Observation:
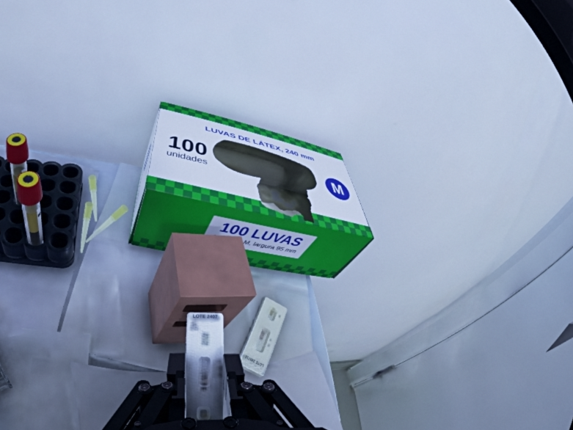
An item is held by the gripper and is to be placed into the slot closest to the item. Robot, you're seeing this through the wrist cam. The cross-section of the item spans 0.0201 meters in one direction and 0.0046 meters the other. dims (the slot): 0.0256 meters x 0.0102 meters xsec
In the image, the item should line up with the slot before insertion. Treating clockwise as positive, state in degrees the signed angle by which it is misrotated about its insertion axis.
-16°
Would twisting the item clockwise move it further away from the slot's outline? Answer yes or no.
No
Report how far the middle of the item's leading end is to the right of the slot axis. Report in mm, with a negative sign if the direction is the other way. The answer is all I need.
-0.5
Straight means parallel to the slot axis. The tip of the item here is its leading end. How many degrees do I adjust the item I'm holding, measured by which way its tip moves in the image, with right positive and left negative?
-10°
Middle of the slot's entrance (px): [205, 308]
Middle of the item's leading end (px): [205, 313]
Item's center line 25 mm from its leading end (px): [204, 356]
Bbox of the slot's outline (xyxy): [181, 304, 228, 311]
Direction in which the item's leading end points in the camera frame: [0.02, -0.77, 0.63]
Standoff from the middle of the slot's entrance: 5.4 mm
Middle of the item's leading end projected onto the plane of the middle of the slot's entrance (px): [203, 305]
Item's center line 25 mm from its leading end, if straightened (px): [212, 355]
